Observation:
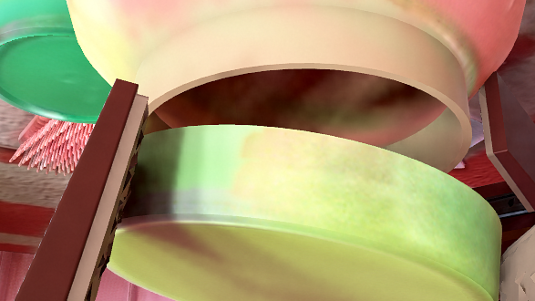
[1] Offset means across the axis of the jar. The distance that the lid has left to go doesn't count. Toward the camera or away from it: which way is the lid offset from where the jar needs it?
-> Toward
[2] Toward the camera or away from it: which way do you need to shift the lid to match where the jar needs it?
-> Away
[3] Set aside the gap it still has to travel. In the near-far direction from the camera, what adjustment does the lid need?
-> Move it farther from the camera.
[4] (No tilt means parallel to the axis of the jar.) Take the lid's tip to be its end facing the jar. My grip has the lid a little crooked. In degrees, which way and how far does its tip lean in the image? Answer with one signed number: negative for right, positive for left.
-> -10°
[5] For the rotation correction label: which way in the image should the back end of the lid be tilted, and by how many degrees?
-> Right, 10°
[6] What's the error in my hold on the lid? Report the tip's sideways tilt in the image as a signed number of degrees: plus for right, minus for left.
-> 10°
